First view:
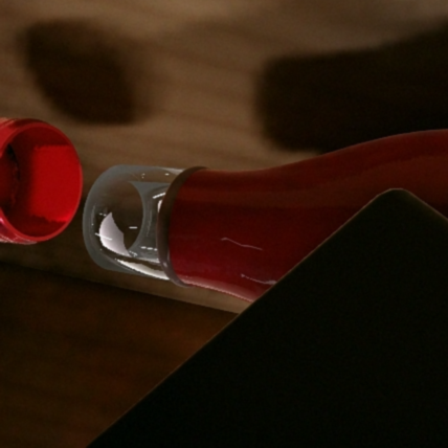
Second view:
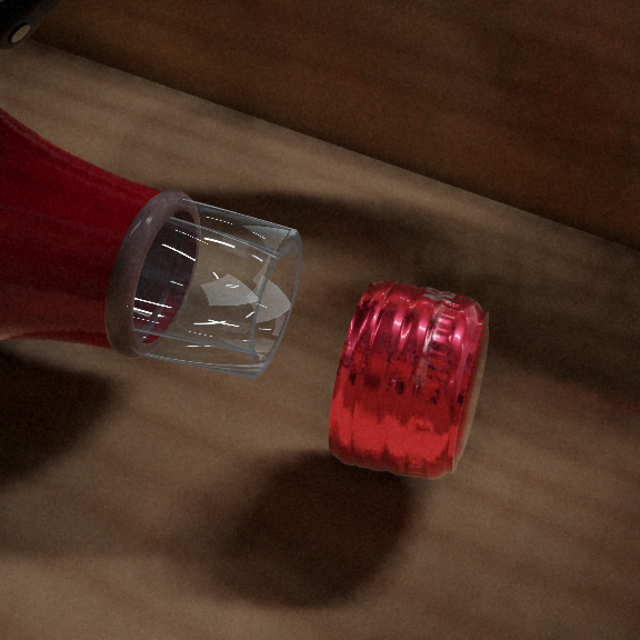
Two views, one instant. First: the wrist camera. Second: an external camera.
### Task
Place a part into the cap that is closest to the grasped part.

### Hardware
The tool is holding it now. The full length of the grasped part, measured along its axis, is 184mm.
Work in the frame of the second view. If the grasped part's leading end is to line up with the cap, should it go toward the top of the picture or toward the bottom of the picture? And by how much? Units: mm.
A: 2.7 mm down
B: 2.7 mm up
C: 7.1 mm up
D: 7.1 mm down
D
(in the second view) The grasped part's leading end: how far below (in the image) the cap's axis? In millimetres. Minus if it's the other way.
-7.1
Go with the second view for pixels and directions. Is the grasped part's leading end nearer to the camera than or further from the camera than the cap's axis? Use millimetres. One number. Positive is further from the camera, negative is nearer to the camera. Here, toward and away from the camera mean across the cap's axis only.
5.8
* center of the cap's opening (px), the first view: [41, 182]
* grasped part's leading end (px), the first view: [120, 217]
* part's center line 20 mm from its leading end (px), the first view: [198, 227]
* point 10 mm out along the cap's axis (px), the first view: [80, 184]
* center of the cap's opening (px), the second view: [356, 367]
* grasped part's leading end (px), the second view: [275, 303]
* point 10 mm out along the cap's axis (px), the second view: [292, 354]
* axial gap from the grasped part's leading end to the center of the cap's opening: 16.0 mm
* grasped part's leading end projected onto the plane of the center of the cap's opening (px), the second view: [373, 323]
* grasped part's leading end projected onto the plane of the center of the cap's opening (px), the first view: [59, 212]
